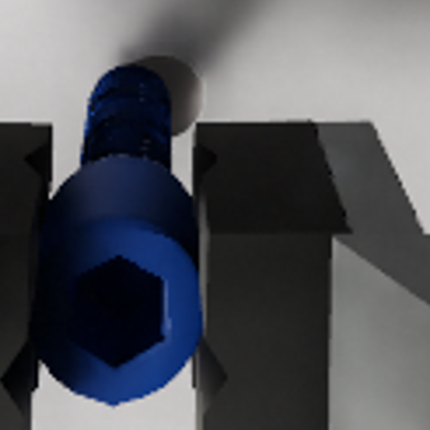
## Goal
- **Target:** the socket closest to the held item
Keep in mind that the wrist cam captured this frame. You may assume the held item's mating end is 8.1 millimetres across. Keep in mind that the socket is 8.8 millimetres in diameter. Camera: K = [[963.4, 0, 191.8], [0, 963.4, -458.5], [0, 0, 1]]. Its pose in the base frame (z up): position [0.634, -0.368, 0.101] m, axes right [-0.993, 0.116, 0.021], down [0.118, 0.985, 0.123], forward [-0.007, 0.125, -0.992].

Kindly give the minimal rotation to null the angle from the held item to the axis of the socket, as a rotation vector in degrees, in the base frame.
[-11, 2, 0]
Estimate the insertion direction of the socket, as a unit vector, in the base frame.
[0.00, 0.00, -1.00]
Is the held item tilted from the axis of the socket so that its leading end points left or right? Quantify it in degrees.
0°
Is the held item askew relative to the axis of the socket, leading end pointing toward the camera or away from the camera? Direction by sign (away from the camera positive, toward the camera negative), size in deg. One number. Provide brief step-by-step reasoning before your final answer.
Leading end at (129, 103)
20 mm back along its center line: (121, 234)
If it were straight, that would be at (118, 281)
The difference has a component of 43.4 px toward the camera
At about 11.44 px/mm, that's 43.4 / 11.44 = 3.8 mm
Its back end leans asin(3.8 / 20) = 11° that way, so its leading end points away from the camera
So: 11
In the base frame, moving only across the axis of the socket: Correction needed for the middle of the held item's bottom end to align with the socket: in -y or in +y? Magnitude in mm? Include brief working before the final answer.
Move right ≈ 2.9 mm, along [-0.99, 0.16, 0.00]
Move away from the camera ≈ 0.1 mm, along [0.16, 0.99, 0.00]
y: 2.9 × 0.16 + 0.1 × 0.99 = 0.6 mm
So: +y, 0.6 mm
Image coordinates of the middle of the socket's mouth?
(158, 98)
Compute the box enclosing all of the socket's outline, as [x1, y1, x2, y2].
[113, 57, 203, 139]
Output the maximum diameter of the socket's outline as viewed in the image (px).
90 px
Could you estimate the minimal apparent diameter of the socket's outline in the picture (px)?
81 px
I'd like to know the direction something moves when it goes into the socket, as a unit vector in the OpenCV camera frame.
[-0.02, -0.12, 0.99]
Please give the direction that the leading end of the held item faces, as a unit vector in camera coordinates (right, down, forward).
[-0.03, 0.07, 1.00]
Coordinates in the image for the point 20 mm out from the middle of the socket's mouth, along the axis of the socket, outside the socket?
(155, 273)
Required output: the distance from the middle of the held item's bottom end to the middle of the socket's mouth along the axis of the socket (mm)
1.0 mm
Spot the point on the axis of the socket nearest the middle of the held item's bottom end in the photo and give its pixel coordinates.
(158, 105)
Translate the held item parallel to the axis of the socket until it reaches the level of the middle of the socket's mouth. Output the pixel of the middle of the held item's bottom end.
(130, 96)
